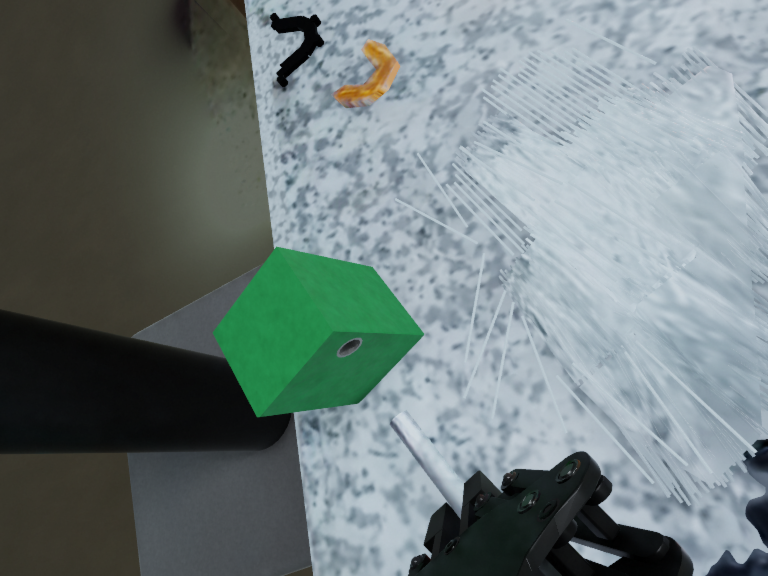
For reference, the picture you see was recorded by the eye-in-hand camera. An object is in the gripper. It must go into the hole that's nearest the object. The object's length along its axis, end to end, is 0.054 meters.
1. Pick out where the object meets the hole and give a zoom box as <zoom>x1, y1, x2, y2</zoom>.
<zoom>270, 320, 480, 530</zoom>
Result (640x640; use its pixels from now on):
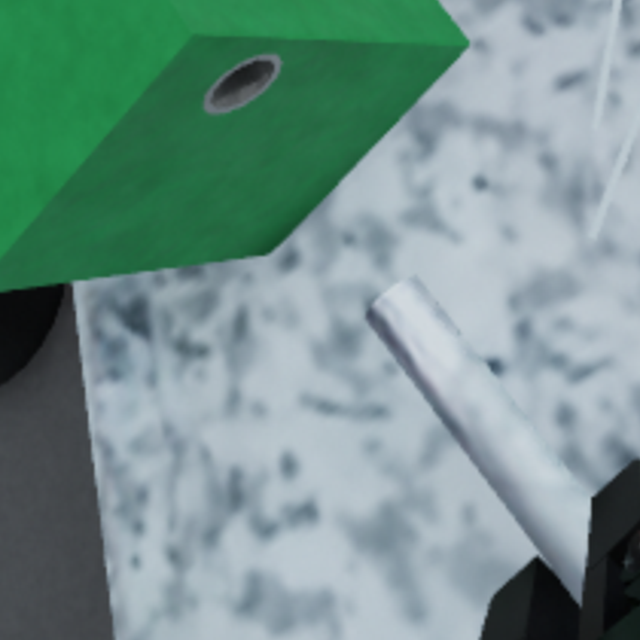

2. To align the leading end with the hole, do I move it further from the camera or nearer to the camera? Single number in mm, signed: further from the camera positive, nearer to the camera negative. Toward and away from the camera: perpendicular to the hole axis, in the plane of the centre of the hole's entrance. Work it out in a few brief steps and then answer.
Leading end at (391,298), hole at (242,84)
Gap along the axis ≈ 30.8 mm
Pushed straight in, it lands at (254,94)
Its miss has a component of 15.0 px further from the camera
Scale that way ≈ 3.36 px/mm
Offset = 15.0 / 3.36 = 4.5 mm
Answer: -4.5

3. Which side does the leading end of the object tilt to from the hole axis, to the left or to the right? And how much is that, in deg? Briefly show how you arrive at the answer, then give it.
Leading end at (391,298)
30 mm back along its center line: (560,519)
If it were straight, that would be at (547,528)
The difference has a component of 15.9 px to the right
At about 9.44 px/mm, that's 15.9 / 9.44 = 1.7 mm
Its rear end leans asin(1.7 / 30) = 3° that way, so its leading end points to the left
Answer: Left, 3 deg

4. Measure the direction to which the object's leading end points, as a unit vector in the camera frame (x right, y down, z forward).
[-0.59, -0.68, 0.43]

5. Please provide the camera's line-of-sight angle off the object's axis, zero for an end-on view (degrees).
76 deg
